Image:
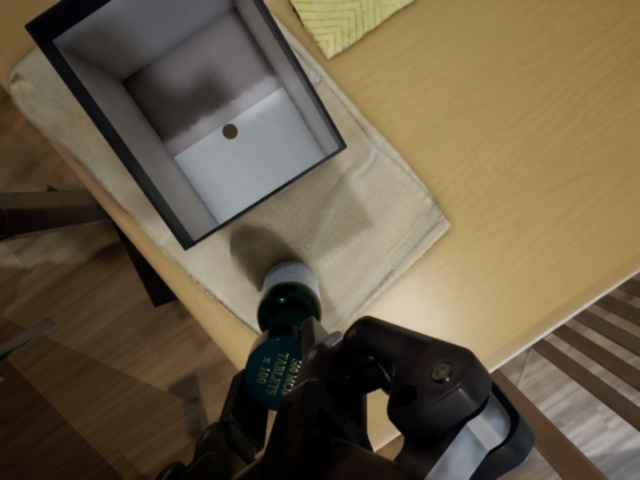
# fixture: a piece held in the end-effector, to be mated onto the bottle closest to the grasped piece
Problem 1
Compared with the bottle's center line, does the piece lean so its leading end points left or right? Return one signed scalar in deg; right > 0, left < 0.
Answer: 1.2
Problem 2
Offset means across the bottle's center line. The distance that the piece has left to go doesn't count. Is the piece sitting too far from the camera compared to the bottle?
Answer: No
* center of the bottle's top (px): (289, 328)
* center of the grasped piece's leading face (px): (287, 361)
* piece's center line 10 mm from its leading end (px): (286, 371)
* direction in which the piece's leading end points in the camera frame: [-0.05, -0.17, 0.98]
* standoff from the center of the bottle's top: 59.9 mm
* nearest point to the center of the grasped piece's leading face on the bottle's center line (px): (287, 376)
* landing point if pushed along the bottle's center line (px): (289, 316)
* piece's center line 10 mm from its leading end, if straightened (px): (286, 371)
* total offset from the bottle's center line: 8.3 mm
